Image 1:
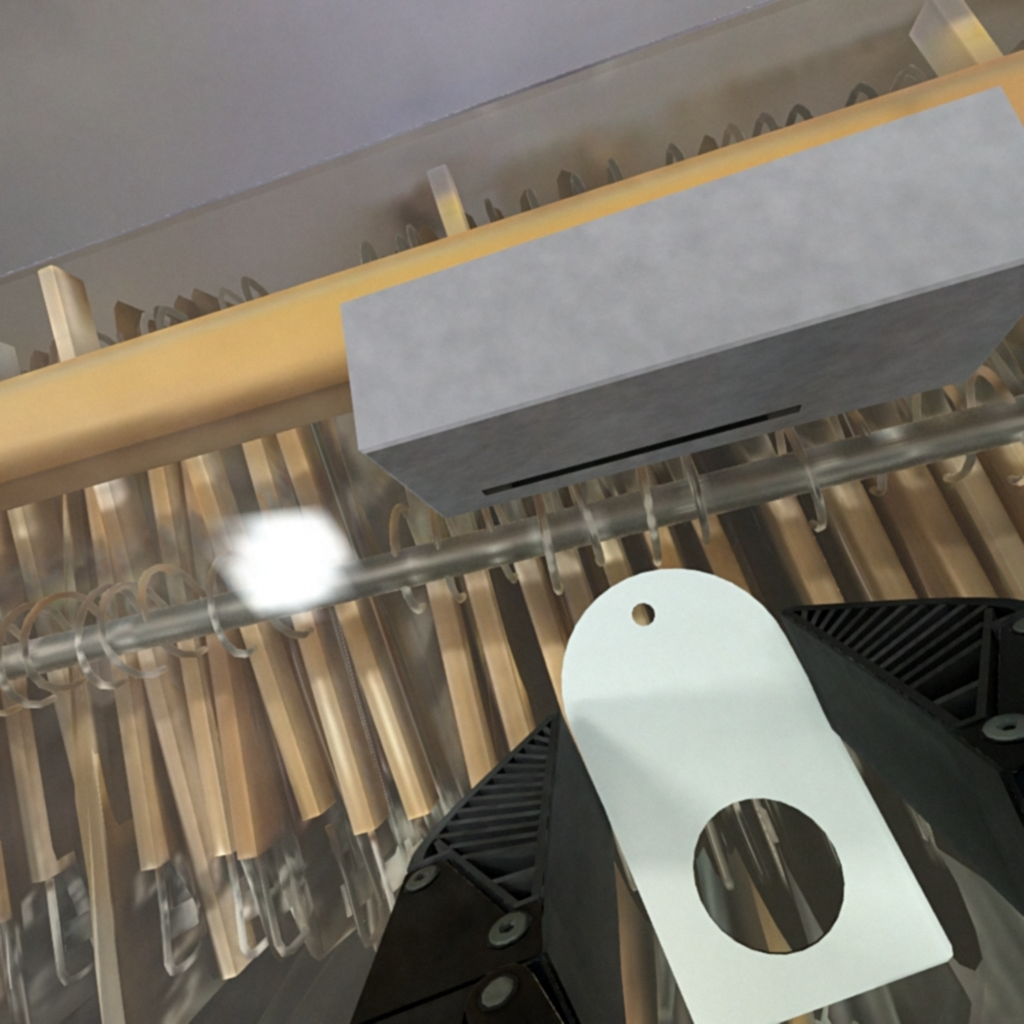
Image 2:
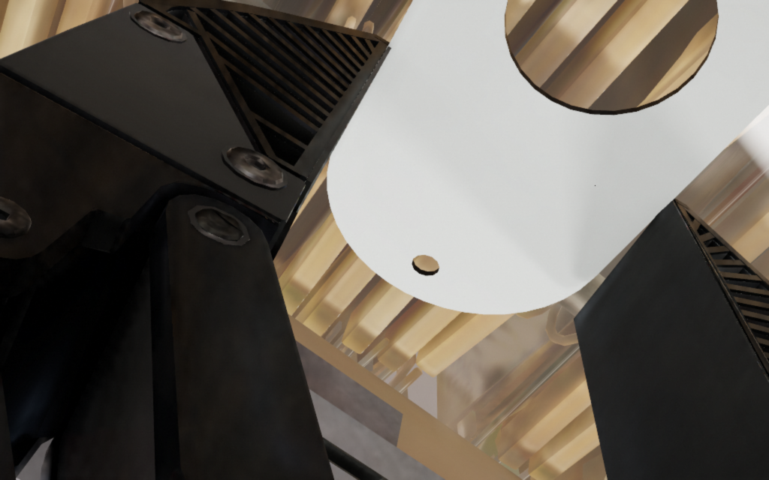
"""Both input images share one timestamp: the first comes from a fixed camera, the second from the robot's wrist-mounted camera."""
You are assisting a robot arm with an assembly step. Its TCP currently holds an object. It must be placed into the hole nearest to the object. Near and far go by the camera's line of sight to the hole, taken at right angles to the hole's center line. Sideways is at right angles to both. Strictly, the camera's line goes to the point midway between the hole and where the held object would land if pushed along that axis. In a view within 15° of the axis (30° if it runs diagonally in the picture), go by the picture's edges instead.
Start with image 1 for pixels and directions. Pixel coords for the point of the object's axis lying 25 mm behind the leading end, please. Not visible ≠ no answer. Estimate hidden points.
(676, 683)
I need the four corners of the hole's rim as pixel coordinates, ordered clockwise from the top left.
(509, 483), (769, 413), (767, 419), (512, 488)
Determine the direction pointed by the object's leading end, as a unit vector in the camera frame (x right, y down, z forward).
[-0.38, -0.88, 0.30]
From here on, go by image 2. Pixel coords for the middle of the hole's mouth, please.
(269, 412)
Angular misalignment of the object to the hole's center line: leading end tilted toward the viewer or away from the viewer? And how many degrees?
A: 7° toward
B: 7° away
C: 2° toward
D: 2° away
D
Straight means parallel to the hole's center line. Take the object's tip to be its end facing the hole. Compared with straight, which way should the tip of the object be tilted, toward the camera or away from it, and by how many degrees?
Toward the camera, 2°
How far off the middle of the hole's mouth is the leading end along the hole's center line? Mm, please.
19.0 mm
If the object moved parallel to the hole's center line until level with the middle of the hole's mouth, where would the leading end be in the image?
(351, 329)
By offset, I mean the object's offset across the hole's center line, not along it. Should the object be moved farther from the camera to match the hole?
No
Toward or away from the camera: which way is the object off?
Away from the camera
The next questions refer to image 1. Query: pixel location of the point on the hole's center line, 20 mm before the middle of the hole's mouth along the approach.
(661, 548)
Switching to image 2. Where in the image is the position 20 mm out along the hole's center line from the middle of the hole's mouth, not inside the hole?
(326, 372)
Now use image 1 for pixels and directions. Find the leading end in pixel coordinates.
(626, 579)
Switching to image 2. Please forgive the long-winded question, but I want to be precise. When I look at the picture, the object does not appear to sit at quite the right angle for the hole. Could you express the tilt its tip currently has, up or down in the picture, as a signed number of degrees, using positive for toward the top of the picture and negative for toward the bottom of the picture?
-11°
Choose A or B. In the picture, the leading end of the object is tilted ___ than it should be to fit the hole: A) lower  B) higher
A
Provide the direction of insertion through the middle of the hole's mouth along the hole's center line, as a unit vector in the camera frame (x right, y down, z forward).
[-0.56, 0.47, 0.68]
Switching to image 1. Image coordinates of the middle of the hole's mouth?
(635, 452)
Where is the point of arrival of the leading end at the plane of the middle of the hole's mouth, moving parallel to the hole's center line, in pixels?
(607, 501)
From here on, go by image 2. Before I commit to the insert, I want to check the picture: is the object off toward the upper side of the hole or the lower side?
It's off toward the upper side in the picture.
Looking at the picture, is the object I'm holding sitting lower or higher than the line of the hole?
higher
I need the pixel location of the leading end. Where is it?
(405, 290)
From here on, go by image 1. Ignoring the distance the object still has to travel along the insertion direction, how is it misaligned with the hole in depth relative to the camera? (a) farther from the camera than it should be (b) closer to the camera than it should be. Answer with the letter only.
a
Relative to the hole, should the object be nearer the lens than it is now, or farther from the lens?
Nearer
